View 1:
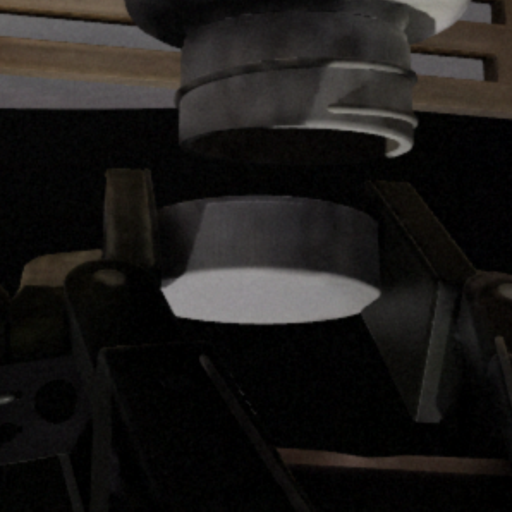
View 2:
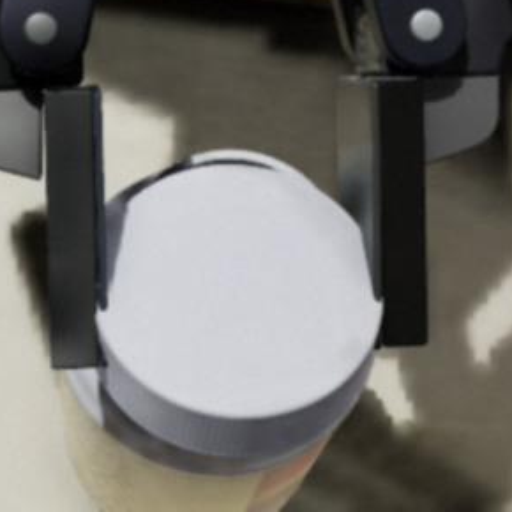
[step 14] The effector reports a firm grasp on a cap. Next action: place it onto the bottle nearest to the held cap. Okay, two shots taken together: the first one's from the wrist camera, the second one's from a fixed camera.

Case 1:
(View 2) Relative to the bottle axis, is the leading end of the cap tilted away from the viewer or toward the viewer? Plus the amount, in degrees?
10° toward

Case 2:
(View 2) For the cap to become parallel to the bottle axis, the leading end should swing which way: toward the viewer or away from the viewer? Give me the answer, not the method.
Away

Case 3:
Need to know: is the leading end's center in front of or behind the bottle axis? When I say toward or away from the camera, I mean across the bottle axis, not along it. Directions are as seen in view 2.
In front

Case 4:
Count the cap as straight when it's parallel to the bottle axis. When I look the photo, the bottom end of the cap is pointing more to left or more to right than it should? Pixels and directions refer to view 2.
right

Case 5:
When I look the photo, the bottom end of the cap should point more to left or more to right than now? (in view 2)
left
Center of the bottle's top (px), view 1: (293, 147)
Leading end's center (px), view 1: (253, 232)
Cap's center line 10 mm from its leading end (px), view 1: (255, 292)
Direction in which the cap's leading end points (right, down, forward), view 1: [0.05, -0.92, 0.39]
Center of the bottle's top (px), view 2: (235, 248)
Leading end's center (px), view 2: (231, 323)
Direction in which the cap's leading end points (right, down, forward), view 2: [-0.09, 0.65, 0.75]
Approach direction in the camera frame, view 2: [-0.11, 0.50, 0.86]
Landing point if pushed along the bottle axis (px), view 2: (223, 349)
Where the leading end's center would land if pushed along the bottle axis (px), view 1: (253, 163)

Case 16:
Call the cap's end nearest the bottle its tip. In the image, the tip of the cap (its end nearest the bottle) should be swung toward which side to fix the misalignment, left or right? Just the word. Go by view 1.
right

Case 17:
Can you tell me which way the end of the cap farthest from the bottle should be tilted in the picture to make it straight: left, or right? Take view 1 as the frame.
Left
